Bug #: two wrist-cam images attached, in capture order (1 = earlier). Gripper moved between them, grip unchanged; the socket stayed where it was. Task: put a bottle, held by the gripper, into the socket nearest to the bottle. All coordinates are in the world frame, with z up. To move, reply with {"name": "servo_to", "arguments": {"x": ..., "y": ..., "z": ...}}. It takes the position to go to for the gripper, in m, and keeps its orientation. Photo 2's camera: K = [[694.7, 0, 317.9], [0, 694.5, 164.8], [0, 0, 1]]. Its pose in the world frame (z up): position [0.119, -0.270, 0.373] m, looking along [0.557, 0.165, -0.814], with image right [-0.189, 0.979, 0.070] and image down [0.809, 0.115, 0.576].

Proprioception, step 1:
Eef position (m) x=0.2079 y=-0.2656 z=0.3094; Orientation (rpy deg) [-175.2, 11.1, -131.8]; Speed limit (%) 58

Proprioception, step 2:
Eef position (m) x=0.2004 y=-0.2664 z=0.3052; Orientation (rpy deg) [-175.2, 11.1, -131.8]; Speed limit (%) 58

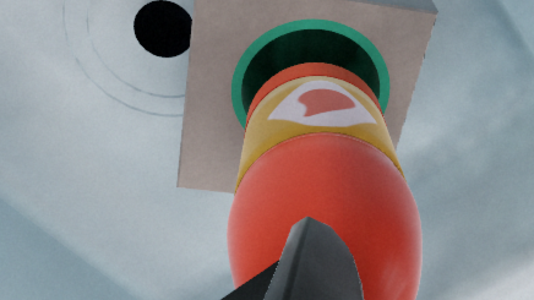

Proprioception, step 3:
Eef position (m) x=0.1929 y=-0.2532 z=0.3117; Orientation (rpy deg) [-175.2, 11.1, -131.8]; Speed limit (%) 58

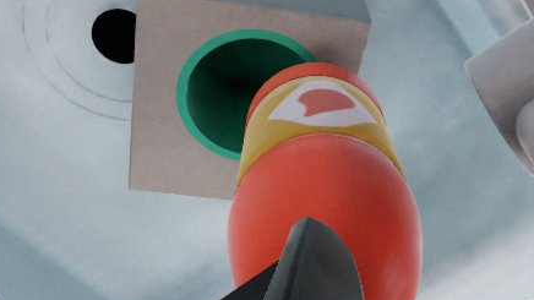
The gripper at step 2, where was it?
x=0.2004 y=-0.2664 z=0.3052
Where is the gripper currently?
x=0.1929 y=-0.2532 z=0.3117
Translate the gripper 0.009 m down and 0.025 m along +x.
{"name": "servo_to", "arguments": {"x": 0.2179, "y": -0.2532, "z": 0.3027}}
